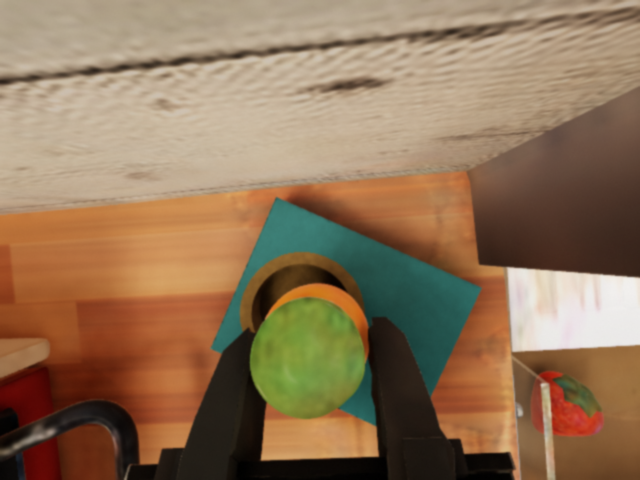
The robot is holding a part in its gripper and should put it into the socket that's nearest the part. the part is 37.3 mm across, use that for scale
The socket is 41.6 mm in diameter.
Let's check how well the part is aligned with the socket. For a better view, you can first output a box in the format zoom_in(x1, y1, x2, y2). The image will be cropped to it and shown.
zoom_in(200, 220, 460, 480)
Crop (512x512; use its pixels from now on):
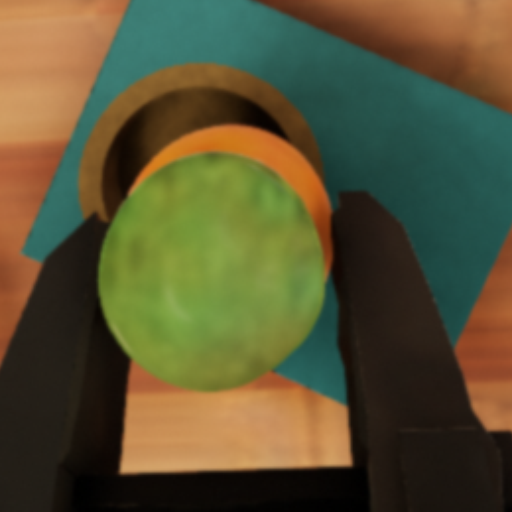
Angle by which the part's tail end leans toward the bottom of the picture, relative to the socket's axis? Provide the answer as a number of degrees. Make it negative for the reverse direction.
-5.7
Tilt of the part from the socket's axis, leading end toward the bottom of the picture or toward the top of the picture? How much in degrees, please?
5.7 degrees down
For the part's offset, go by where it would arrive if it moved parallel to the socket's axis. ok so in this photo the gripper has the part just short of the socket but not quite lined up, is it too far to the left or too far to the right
too far to the right
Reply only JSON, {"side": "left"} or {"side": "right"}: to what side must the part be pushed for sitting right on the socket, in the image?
{"side": "left"}
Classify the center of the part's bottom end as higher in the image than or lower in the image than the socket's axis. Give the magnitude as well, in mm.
4 mm lower
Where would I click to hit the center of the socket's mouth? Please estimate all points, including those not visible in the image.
[200, 186]
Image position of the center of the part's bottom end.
[233, 219]
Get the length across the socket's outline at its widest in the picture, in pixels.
200
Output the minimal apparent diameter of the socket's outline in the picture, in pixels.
196
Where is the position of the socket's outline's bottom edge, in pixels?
[200, 286]
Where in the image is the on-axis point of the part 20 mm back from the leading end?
[225, 239]
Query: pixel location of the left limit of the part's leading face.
[140, 217]
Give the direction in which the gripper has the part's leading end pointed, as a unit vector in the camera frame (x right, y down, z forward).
[0.07, 0.08, 0.99]
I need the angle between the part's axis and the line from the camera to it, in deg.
10.5
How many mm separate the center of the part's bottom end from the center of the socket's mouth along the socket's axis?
Unclear when looking along the axis: roughly 4 to 20 mm. A side view would settle it.
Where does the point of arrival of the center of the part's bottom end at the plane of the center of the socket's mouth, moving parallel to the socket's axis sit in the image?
[236, 208]
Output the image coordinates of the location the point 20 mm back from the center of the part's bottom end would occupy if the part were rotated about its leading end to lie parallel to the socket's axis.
[225, 251]
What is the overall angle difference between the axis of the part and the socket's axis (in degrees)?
5.7
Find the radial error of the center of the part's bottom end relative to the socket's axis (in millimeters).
9
